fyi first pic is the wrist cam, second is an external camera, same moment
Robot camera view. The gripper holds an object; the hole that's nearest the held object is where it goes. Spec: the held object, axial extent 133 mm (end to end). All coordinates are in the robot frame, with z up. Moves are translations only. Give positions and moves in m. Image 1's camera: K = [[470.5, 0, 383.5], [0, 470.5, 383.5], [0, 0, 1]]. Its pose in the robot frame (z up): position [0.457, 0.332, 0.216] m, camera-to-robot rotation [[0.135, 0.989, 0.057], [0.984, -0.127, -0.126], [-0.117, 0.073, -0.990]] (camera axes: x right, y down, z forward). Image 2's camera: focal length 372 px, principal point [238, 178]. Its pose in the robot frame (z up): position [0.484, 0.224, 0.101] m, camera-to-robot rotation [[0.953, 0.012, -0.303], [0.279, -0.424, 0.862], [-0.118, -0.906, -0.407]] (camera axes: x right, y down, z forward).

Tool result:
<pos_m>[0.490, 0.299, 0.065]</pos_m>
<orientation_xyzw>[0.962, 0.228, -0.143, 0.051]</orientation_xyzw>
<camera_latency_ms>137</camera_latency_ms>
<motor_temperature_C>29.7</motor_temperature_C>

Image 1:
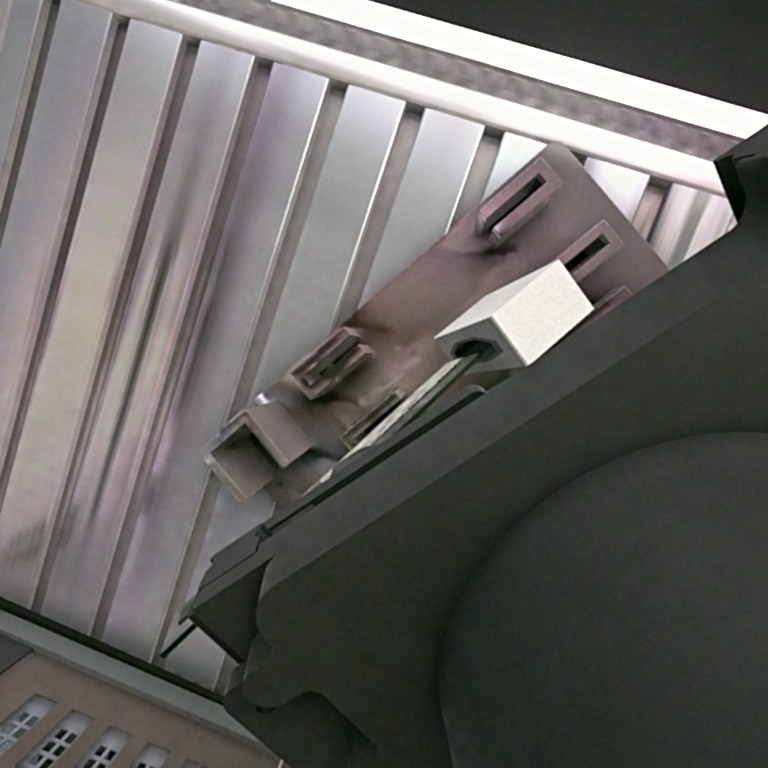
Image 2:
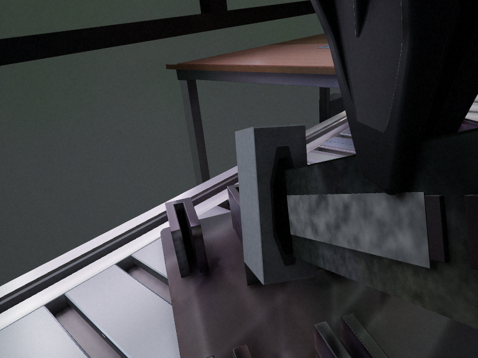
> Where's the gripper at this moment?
[0.490, 0.299, 0.065]
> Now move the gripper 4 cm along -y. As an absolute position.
[0.490, 0.259, 0.065]
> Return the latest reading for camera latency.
137 ms
